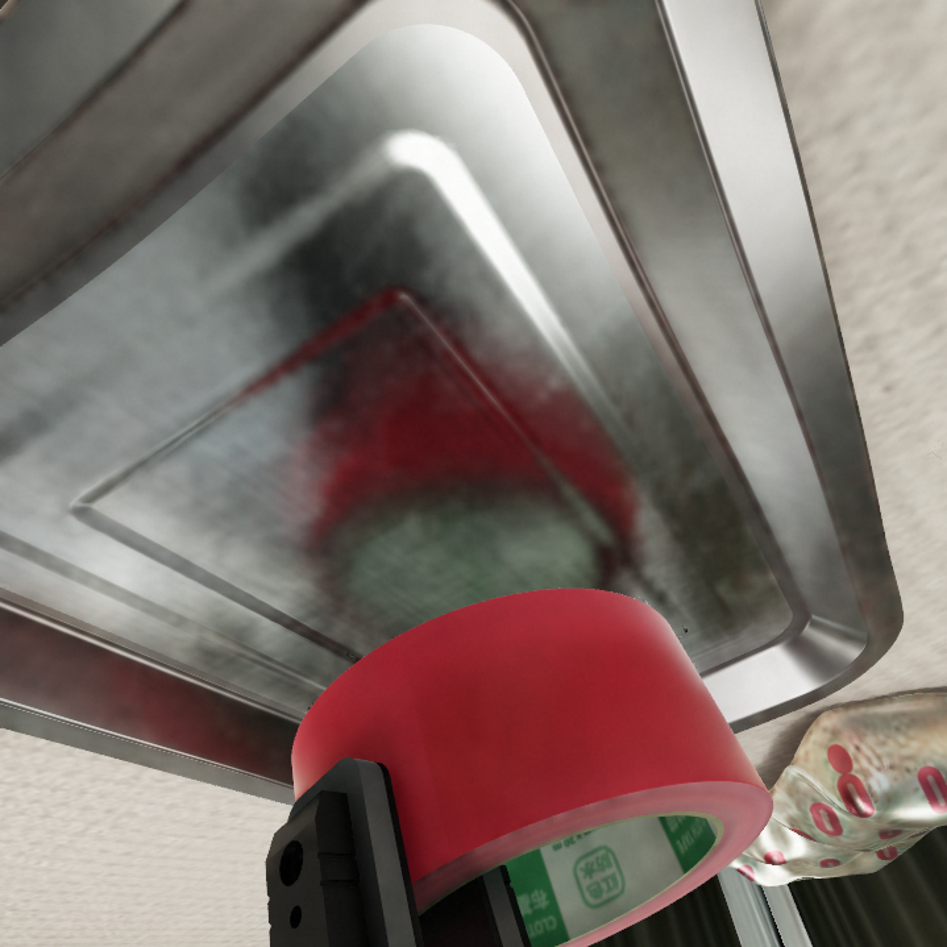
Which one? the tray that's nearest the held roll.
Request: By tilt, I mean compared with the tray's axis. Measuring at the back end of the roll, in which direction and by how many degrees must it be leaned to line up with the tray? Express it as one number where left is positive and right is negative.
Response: +6.8°
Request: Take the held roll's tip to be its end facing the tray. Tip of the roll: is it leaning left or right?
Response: Left.
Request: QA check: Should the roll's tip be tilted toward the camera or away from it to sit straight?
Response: The tip should be tilted 3.5° toward the camera.
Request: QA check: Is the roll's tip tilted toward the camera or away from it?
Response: The tip is tilted 3.5° away from the camera.
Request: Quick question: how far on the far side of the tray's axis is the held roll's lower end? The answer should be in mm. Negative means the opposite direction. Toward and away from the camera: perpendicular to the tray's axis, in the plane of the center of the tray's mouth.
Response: 28.0
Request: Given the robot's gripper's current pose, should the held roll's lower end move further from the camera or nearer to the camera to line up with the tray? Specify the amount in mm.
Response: Nearer, 28.0 mm
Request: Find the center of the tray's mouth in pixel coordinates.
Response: [466, 631]
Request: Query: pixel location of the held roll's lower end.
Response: [497, 721]
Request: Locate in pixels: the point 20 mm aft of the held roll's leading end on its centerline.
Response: [522, 796]
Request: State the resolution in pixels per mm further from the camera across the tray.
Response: 2.3
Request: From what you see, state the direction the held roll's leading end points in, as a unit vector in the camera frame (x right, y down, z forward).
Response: [-0.30, -0.66, 0.69]
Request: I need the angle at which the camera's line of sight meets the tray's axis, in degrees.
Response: 58.3°
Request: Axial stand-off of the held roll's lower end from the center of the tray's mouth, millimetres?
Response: 10.7 mm
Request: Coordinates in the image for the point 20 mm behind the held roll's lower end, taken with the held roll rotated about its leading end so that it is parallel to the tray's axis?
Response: [513, 800]
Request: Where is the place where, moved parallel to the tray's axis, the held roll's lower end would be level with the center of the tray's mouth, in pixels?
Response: [490, 684]
